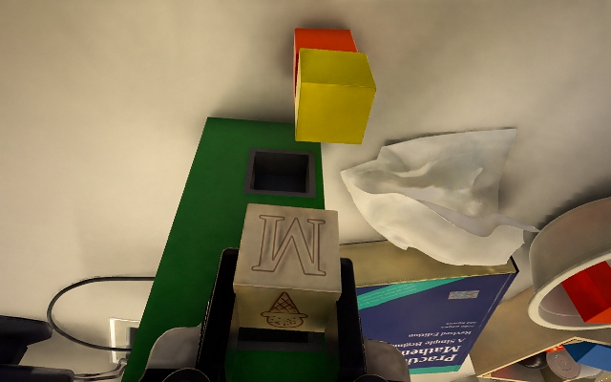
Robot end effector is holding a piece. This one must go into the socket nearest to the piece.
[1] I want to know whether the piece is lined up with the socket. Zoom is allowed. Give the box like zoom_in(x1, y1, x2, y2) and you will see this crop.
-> zoom_in(200, 202, 380, 382)
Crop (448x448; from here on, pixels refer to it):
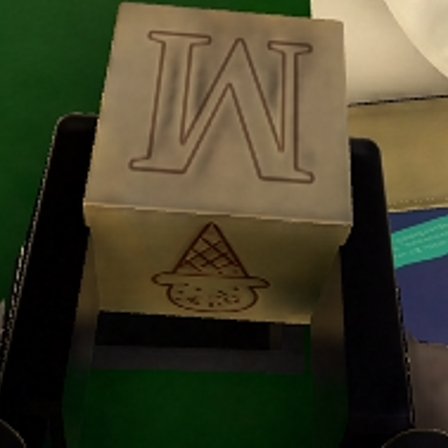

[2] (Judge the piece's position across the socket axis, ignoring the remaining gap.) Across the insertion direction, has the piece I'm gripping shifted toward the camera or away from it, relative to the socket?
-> It has shifted toward the camera.

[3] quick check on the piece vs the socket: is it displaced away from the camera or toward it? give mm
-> toward the camera, 1 mm

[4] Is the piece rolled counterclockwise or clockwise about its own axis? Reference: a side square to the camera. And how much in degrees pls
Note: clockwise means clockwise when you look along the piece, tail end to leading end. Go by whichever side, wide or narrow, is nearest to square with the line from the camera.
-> 3° counterclockwise

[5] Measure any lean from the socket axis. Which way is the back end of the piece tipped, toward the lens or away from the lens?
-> Toward the lens

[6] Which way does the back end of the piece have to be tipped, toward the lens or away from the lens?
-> Away from the lens

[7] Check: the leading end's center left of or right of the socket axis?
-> right

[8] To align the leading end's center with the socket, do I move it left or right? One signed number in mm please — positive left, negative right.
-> 4
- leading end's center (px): (211,216)
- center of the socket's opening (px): (183,249)
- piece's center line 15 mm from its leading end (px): (218,164)
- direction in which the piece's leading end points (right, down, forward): [-0.10, 0.67, 0.73]
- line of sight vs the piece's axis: 27°
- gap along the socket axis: 13 mm
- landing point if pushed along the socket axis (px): (206,259)
